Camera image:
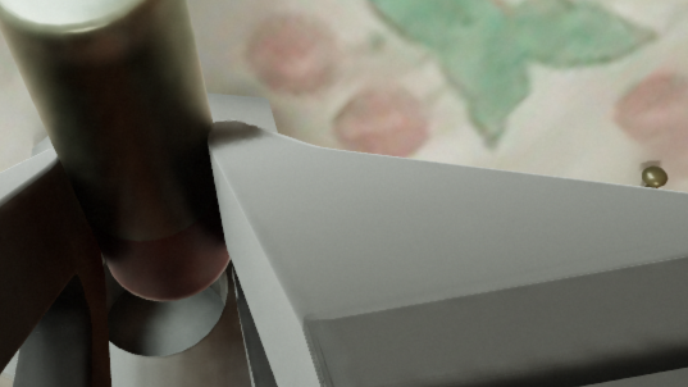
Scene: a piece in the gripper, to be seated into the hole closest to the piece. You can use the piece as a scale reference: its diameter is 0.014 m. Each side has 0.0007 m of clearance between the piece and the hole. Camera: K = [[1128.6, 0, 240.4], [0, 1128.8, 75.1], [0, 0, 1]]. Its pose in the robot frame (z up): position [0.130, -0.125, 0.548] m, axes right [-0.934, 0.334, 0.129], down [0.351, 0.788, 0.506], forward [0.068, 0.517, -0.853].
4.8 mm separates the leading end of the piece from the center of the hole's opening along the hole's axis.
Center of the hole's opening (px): (156, 287)

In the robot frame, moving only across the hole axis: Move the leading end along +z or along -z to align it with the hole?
+z

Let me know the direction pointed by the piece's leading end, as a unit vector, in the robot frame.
[0.17, 0.89, -0.43]

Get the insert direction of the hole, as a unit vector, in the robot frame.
[0.22, 0.87, -0.44]

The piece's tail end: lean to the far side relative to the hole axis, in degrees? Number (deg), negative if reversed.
0.9
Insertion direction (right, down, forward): [0.03, 0.54, 0.84]
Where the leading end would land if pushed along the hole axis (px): (175, 264)

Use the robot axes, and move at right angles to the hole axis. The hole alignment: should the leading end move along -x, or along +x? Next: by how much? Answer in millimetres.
2.5 mm +x

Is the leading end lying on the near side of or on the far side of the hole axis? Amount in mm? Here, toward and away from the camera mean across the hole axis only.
2.2 mm to the far side
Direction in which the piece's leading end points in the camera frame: [0.09, 0.54, 0.83]
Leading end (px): (171, 246)

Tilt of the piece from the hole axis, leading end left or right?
Right

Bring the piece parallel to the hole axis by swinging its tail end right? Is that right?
Yes
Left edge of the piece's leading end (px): (110, 261)
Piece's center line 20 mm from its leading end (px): (142, 155)
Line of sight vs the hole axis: 23.0°
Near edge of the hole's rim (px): (170, 354)

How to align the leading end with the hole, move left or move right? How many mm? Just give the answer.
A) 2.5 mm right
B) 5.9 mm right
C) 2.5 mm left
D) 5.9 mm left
C

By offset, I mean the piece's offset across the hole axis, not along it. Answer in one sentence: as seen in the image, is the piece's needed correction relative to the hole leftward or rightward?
Its needed correction is leftward.
